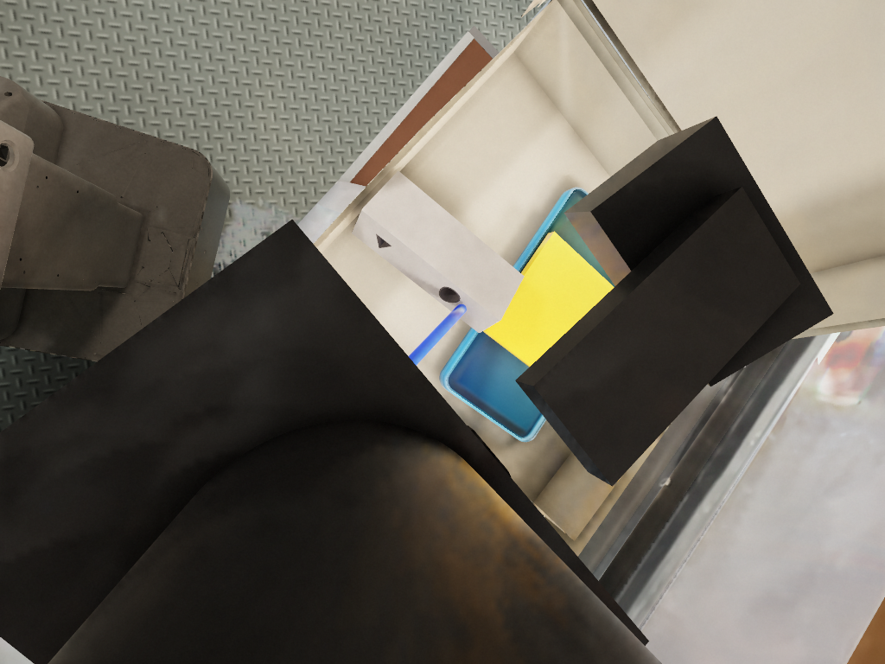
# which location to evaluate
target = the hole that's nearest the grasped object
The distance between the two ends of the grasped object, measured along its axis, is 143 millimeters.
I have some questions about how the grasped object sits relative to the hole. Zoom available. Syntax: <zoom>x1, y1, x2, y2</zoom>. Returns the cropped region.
<zoom>400, 280, 500, 380</zoom>
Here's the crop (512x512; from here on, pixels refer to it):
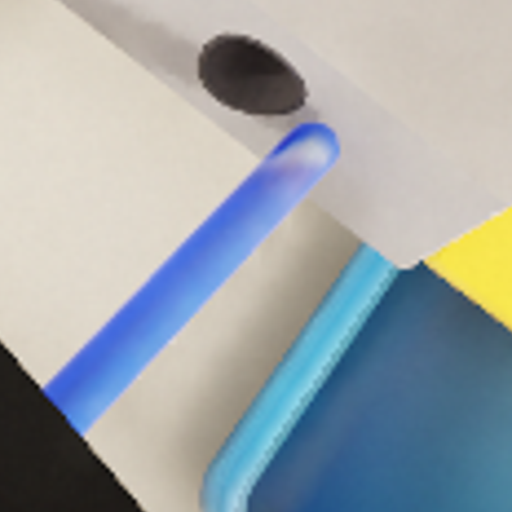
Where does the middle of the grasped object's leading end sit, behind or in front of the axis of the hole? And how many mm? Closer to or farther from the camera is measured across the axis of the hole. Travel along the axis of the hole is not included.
1.3 mm behind
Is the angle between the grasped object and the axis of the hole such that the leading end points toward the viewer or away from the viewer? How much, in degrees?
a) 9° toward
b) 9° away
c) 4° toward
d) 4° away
b
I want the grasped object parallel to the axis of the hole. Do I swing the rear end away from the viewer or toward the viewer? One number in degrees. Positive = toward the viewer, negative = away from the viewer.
-9
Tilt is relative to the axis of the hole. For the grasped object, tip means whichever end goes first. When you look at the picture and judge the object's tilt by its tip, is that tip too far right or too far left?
The tip is too far right.
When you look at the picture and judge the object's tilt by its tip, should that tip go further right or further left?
The tip should go further left.
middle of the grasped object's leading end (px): (320, 136)
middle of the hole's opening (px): (249, 79)
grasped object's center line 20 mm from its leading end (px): (219, 244)
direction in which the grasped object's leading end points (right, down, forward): [0.54, -0.58, 0.61]
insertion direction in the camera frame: [0.46, -0.74, 0.49]
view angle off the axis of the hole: 56°
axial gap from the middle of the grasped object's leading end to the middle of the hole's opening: 0.5 mm
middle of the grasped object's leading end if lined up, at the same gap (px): (247, 82)
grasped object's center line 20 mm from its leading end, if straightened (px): (235, 275)
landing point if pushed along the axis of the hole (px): (322, 133)
